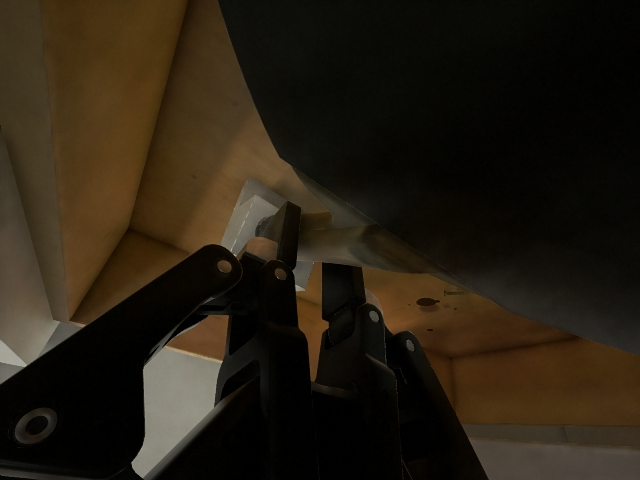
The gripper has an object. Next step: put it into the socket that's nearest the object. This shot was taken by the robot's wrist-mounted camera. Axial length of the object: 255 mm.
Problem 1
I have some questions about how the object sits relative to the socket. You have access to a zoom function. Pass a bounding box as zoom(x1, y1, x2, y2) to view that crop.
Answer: zoom(170, 60, 470, 360)
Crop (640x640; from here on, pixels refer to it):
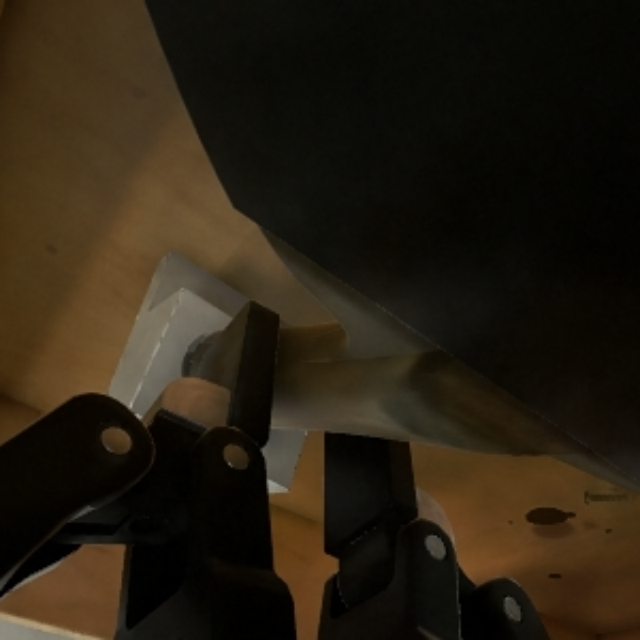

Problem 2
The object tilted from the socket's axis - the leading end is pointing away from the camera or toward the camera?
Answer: away

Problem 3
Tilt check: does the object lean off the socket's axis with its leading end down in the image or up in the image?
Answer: up

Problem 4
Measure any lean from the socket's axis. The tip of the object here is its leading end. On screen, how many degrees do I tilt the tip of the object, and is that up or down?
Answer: 8°, down

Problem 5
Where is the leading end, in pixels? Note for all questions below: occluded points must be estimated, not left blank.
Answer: [245, 379]

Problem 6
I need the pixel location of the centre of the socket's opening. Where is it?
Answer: [237, 382]

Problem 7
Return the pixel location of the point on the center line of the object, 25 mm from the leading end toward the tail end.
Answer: [286, 380]

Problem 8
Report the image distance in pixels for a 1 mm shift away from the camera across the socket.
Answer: 3.1

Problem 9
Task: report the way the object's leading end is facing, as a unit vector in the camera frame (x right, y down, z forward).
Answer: [-0.49, -0.01, 0.87]

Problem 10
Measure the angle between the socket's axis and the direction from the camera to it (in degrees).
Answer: 32

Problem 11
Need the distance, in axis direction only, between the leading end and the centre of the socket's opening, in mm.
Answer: 5

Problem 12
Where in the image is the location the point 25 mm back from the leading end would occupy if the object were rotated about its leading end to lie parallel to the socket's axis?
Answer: [298, 359]
